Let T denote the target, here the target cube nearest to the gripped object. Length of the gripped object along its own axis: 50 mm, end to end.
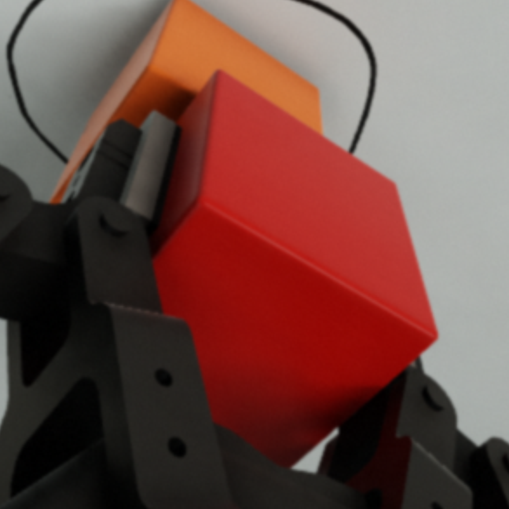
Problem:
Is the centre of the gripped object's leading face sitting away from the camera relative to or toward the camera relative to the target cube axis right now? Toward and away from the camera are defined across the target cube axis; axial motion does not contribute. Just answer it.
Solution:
Toward
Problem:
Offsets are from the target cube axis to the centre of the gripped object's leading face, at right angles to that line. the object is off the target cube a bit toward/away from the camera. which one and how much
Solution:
toward, 4.2 mm
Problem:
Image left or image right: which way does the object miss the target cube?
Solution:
Image right
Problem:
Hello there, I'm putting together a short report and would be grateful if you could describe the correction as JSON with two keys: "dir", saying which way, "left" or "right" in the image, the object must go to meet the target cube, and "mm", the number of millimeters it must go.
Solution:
{"dir": "left", "mm": 15.1}
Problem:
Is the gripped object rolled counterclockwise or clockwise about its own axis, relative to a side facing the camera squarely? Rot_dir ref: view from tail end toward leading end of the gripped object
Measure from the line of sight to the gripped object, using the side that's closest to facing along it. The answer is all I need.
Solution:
Clockwise
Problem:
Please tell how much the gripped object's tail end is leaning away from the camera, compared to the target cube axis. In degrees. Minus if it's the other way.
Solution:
-1
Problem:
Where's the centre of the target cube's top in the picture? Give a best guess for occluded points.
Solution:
(183, 198)
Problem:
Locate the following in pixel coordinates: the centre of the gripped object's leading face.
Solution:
(247, 202)
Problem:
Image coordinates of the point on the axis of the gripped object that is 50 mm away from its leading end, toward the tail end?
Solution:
(240, 362)
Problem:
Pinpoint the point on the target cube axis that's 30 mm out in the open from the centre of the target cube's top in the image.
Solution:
(165, 282)
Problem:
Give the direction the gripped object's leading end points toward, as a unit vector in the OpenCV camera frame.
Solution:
[-0.01, -0.50, 0.86]
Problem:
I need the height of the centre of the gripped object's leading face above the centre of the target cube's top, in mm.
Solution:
3.8 mm
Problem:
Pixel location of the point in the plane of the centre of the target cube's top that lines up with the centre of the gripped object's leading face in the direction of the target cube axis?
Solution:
(248, 193)
